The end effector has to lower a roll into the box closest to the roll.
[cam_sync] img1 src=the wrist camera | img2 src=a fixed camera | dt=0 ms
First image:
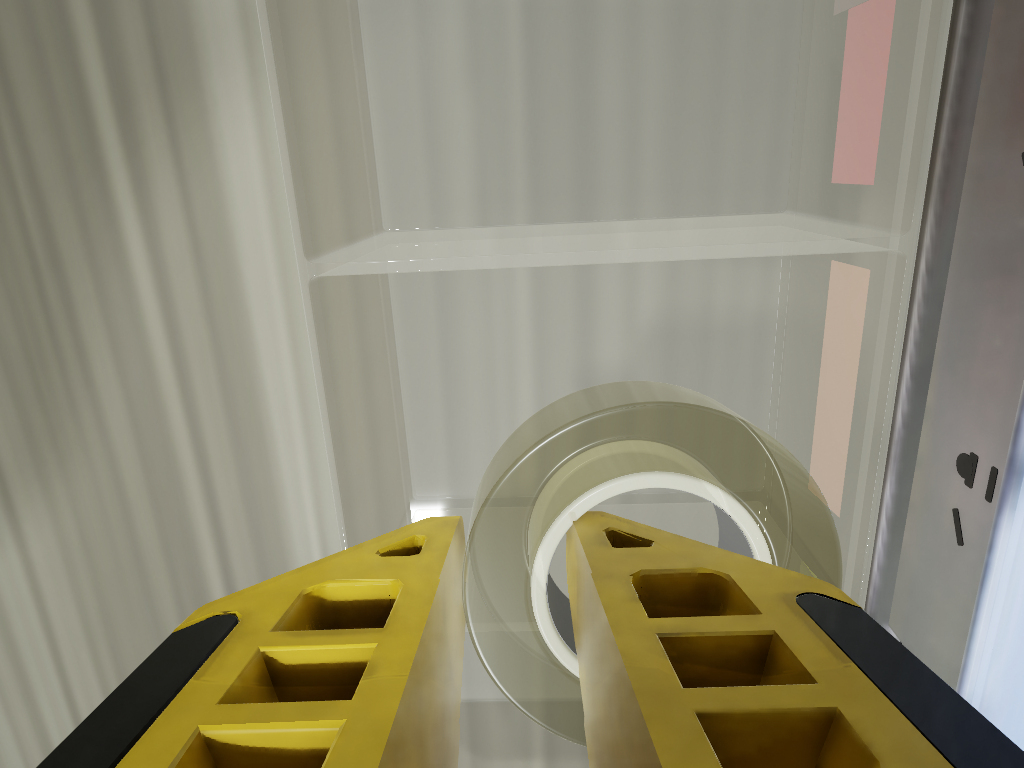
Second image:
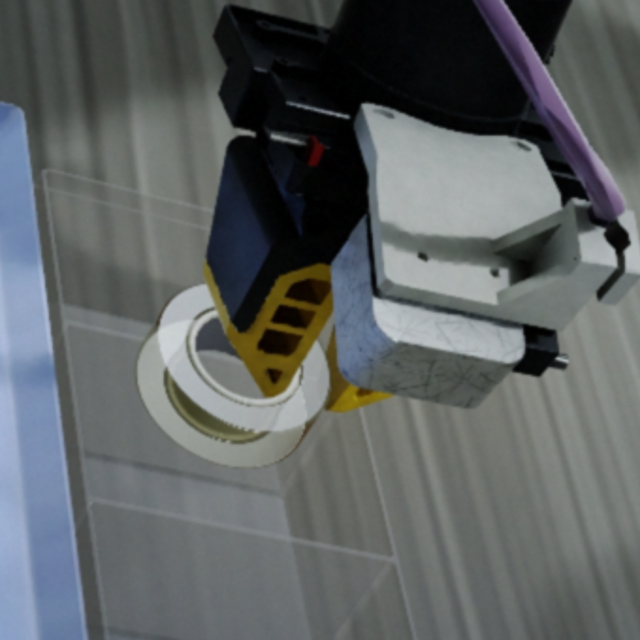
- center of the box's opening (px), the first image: (600, 460)
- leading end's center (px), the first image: (629, 538)
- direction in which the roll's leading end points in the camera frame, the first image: [0.00, -0.18, 0.98]
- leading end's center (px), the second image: (221, 392)
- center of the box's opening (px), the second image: (229, 440)
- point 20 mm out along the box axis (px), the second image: (258, 392)
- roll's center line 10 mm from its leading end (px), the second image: (235, 371)
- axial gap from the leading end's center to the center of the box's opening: 7.5 mm
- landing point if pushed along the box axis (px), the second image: (211, 410)
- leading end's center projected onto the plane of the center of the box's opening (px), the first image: (624, 515)
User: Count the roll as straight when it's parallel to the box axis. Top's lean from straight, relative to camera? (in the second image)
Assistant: 9° toward the camera.
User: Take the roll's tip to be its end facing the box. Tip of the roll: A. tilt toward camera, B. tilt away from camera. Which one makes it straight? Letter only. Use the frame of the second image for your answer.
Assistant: A
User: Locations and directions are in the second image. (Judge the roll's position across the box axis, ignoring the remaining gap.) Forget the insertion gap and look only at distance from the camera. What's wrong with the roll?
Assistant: Too far from the camera.
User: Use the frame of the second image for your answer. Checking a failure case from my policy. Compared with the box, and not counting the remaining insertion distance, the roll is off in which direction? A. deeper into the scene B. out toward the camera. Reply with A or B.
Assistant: A
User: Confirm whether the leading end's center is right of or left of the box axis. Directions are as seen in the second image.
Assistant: left
